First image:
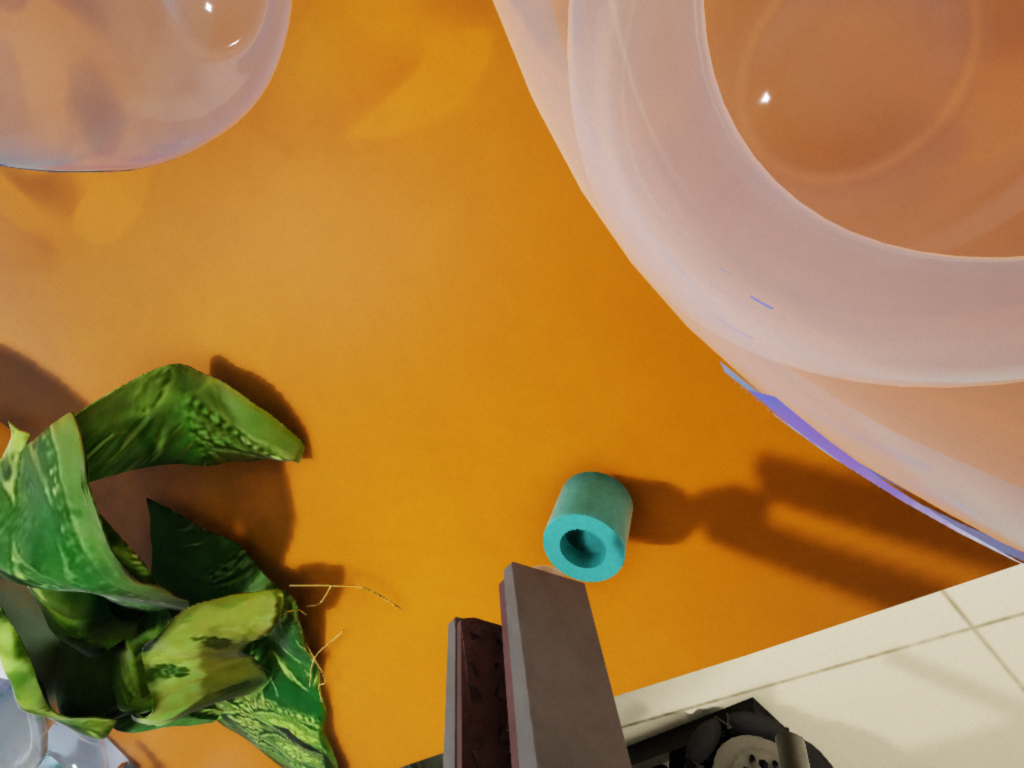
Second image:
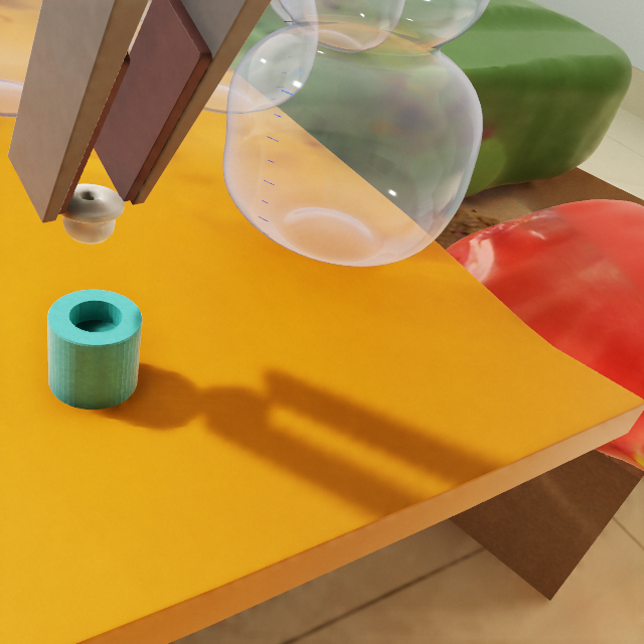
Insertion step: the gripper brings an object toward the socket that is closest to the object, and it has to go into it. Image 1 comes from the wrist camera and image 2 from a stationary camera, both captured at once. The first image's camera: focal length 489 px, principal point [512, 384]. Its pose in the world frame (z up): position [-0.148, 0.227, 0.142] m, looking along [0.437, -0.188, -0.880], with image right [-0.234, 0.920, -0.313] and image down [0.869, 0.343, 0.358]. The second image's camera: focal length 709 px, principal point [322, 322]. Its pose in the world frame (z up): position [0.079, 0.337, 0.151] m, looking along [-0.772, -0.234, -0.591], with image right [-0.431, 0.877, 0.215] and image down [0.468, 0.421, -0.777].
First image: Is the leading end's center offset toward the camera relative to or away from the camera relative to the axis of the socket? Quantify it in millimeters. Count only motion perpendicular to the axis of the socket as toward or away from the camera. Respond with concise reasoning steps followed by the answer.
The first image: leading end at [547, 580], socket at [582, 549]
The second image: leading end at [89, 233], socket at [95, 315]
Let g be the gap along the axis, d the offset away from the first image's camera, and s the offset to the right in the first image
s ≈ -6.5 mm
In the first image it looks 10.4 mm out along the axis: 0.66 g + 0.75 d + 0.02 s = 10.4
In the second image it looks 21.6 mm out along the axis: 0.78 g - 0.5 d - 0.36 s = 21.6
Solving: g = 21.5 mm, d = -4.9 mm
So: toward, 4.9 mm
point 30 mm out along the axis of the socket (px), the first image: [559, 628]
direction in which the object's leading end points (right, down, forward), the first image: [0.32, -0.35, 0.88]
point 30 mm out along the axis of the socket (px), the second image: [99, 222]
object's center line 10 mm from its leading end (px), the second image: [89, 200]
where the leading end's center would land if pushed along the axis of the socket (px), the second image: [87, 298]
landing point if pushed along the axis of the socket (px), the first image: [565, 529]
